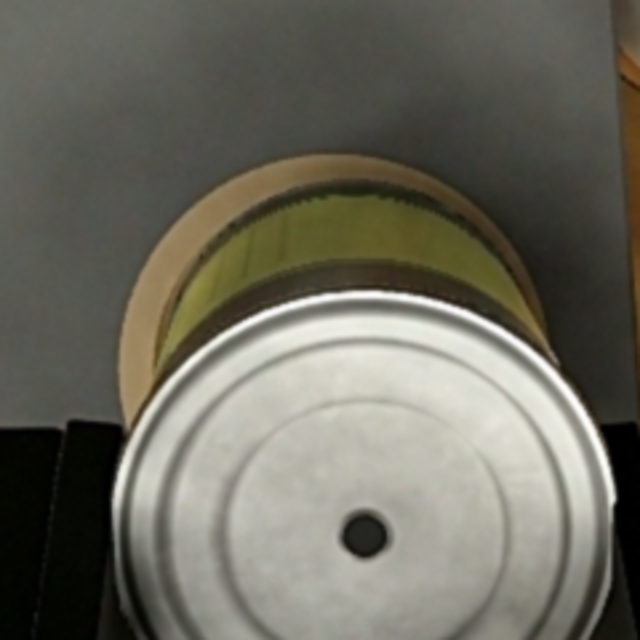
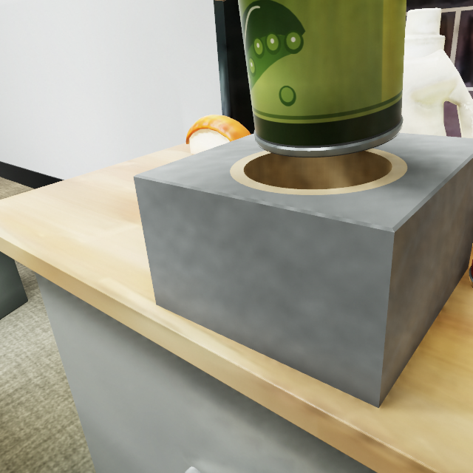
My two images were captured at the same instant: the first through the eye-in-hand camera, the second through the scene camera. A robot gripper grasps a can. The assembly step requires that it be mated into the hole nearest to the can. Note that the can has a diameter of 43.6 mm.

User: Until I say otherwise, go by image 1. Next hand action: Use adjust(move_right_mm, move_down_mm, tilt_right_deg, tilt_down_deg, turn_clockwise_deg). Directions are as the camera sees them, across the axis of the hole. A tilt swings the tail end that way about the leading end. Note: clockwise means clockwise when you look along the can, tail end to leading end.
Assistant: adjust(-1.9, 2.6, -1, -7, 0)
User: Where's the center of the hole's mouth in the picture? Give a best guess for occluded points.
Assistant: (335, 372)
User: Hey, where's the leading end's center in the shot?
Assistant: (350, 361)
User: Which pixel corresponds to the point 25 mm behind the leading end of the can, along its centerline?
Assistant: (355, 420)
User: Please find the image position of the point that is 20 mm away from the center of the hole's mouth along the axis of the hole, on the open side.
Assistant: (334, 394)
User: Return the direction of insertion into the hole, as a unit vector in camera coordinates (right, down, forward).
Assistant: [-0.02, -0.14, 0.99]
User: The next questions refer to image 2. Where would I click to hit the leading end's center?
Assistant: (326, 130)
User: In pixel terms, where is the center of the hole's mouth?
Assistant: (315, 165)
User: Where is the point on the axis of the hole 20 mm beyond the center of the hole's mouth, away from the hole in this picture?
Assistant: (315, 98)
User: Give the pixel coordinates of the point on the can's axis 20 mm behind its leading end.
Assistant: (322, 60)
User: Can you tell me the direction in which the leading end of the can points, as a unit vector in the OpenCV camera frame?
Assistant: [0.15, 0.85, 0.51]
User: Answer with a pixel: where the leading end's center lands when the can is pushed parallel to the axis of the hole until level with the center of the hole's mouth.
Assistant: (325, 164)
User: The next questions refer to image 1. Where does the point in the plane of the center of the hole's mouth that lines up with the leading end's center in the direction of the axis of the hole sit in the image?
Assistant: (350, 351)
